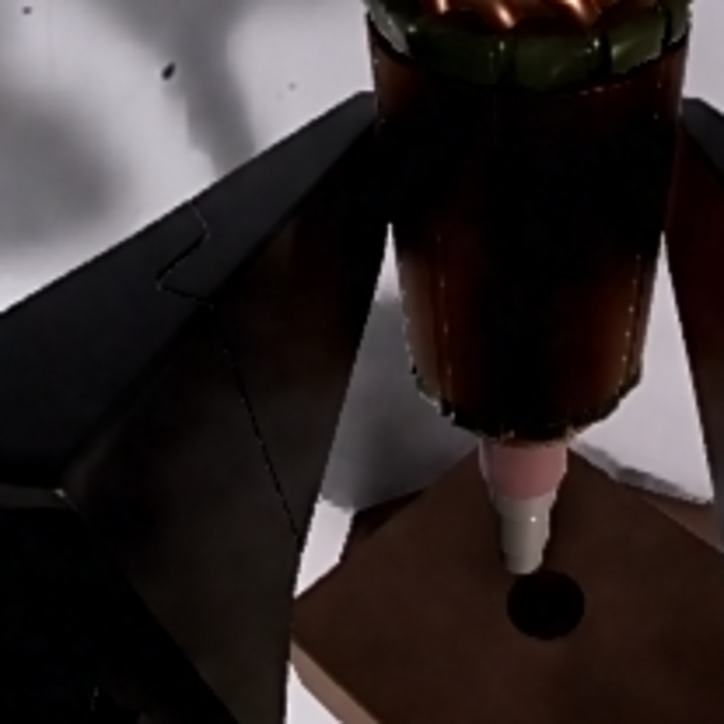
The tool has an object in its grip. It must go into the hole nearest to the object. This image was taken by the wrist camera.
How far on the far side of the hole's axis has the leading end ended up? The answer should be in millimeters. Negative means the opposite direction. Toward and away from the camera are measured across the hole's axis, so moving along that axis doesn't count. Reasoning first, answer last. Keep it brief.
Leading end at (521, 557), hole at (545, 603)
Gap along the axis ≈ 3.2 mm
Pushed straight in, it lands at (521, 565)
Its miss has a component of 37.9 px away from the camera
Scale that way ≈ 4.54 px/mm
Offset = 37.9 / 4.54 = 8.3 mm
Final answer: 8.3
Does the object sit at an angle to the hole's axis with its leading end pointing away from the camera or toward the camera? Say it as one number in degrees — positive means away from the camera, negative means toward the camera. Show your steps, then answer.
If it were straight, the object would be seen about 31° from end-on
It's seen about 27° from end-on
Its back end leans 31 - 27 = 4° toward the camera, so its leading end points away from the camera
Final answer: 4
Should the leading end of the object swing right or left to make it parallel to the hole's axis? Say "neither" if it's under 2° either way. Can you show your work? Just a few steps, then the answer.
Leading end at (521, 557)
50 mm back along its center line: (524, 402)
If it were straight, that would be at (517, 382)
The difference has a component of 7.3 px right
At about 6.76 px/mm, that's 7.3 / 6.76 = 1.1 mm
Its back end leans asin(1.1 / 50) = 1° that way, so its leading end points left
Final answer: neither
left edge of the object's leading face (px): (500, 557)
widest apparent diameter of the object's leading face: 42 px
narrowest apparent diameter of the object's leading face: 37 px
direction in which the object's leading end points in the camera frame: [0.04, 0.65, 0.76]
